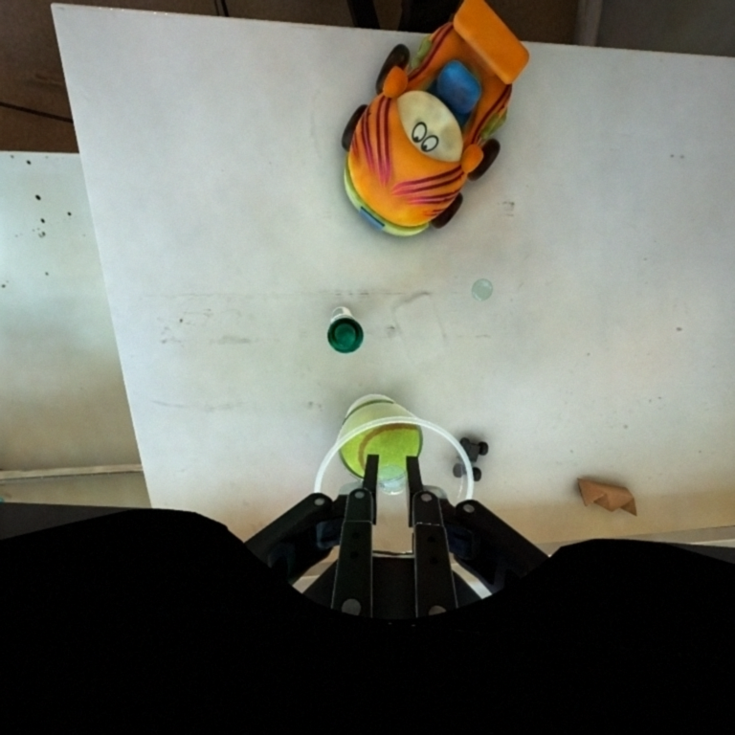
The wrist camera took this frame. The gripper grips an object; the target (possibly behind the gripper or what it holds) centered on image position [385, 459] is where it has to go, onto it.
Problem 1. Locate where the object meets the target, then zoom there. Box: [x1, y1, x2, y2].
[350, 410, 450, 510]
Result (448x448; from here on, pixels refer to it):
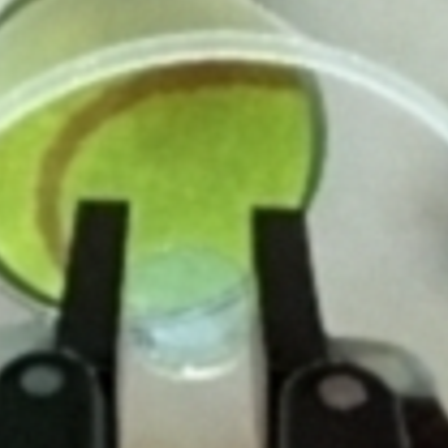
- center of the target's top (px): (159, 222)
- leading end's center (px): (186, 298)
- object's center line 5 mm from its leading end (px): (186, 320)
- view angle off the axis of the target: 31.7°
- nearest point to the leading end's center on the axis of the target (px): (189, 320)
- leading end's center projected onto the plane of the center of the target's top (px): (157, 202)
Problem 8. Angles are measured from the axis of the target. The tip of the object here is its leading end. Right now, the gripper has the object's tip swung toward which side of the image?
Right
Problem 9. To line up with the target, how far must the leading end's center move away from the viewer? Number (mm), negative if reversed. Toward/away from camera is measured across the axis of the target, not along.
3
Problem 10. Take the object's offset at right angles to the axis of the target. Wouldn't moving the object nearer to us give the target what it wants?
No
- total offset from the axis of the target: 3 mm
